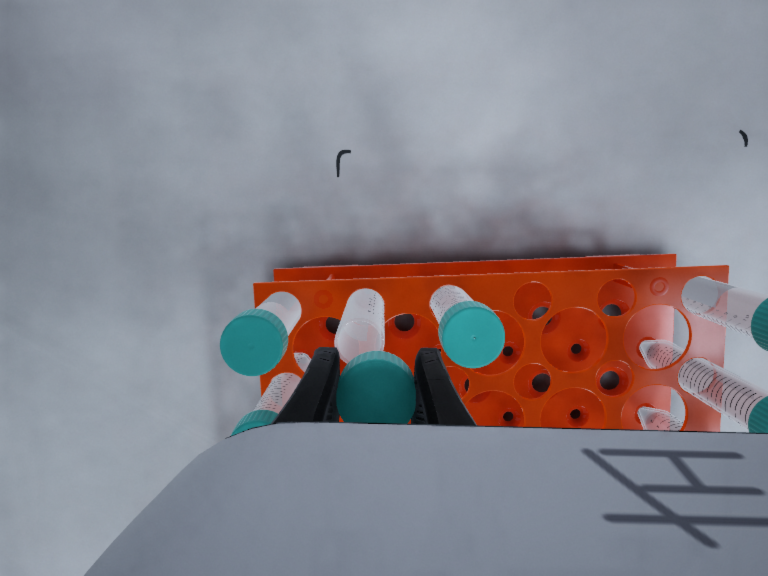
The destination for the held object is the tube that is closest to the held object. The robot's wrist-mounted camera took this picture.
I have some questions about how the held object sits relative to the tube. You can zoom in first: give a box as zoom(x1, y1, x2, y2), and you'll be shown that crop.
zoom(280, 290, 480, 490)
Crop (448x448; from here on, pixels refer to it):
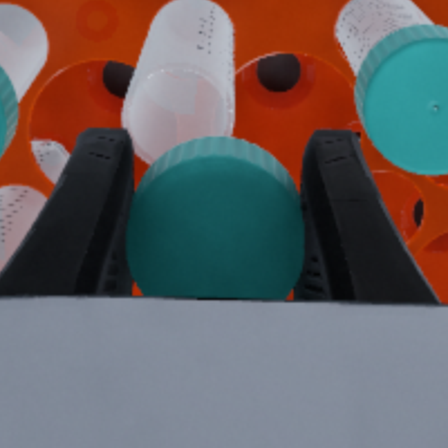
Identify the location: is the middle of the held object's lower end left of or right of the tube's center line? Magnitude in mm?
right, 6.5 mm
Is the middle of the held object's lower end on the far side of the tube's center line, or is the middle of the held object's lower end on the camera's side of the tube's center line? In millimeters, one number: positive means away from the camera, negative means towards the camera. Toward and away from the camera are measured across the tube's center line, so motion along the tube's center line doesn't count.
3.9
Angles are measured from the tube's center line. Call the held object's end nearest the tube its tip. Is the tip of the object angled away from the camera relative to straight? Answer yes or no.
yes
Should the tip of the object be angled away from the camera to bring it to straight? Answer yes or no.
no
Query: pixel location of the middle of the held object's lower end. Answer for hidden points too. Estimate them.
(216, 221)
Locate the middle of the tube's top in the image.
(178, 117)
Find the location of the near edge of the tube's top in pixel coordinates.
(183, 62)
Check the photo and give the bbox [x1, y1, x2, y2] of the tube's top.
[121, 62, 234, 172]
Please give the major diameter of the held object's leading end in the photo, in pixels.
175 px
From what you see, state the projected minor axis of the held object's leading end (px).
169 px
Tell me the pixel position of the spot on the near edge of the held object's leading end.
(225, 135)
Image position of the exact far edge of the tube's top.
(172, 172)
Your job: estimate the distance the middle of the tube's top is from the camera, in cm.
19.3 cm
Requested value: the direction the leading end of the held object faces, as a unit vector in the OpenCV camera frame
[0.00, -0.10, 1.00]
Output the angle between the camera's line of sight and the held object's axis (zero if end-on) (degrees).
15 deg
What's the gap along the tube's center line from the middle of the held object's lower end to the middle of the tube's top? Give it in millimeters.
Hard to tell from nearly end-on: roughly 22 to 43 mm. A side view would help.
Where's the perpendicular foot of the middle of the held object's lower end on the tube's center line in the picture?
(166, 185)
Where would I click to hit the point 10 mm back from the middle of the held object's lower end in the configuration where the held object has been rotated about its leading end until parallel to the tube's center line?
(215, 249)
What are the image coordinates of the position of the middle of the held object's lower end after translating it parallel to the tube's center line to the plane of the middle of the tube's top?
(219, 147)
